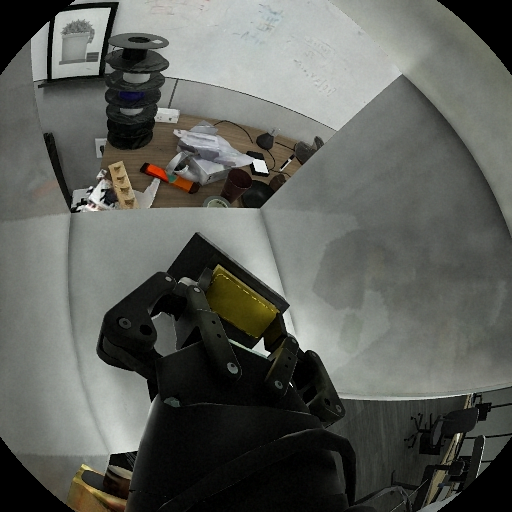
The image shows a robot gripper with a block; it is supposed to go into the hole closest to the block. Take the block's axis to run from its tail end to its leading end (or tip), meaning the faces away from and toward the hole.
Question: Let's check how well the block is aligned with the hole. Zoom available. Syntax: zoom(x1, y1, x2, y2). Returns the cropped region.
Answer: zoom(160, 230, 290, 360)
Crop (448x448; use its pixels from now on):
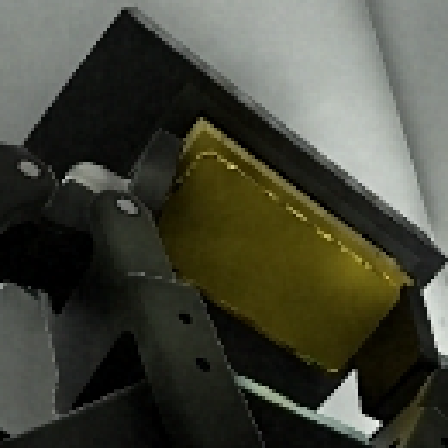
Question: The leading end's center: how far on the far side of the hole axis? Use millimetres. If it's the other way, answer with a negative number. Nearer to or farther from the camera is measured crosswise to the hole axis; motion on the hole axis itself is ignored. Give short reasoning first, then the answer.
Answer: Leading end at [262, 239], hole at [261, 234]
Gap along the axis ≈ 3.9 mm
Pushed straight in, it lands at [261, 234]
Its miss has a component of 0.5 px further from the camera
Scale that way ≈ 3.59 px/mm
Offset = 0.5 / 3.59 = 0.1 mm
Answer: +0.1
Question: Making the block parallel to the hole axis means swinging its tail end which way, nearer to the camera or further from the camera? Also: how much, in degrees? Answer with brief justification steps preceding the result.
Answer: Leading end at [262, 239]
20 mm back along its center line: [272, 264]
If it were straight, that would be at [267, 267]
The difference has a component of 1.4 px nearer to the camera
At about 3.99 px/mm, that's 1.4 / 3.99 = 0.4 mm
Its tail end leans asin(0.4 / 20) = 1° that way, so its leading end points further from the camera
Answer: Further, 1°
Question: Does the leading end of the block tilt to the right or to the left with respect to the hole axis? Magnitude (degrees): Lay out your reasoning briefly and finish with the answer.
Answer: Leading end at [262, 239]
20 mm back along its center line: [272, 264]
If it were straight, that would be at [267, 267]
The difference has a component of 5.5 px to the right
At about 4.31 px/mm, that's 5.5 / 4.31 = 1.3 mm
Its tail end leans asin(1.3 / 20) = 4° that way, so its leading end points to the left
Answer: Left, 4°
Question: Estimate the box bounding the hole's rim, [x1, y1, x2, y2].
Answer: [124, 109, 394, 344]
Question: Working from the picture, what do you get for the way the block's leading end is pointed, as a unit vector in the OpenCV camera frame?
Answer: [-0.20, -0.10, 0.97]
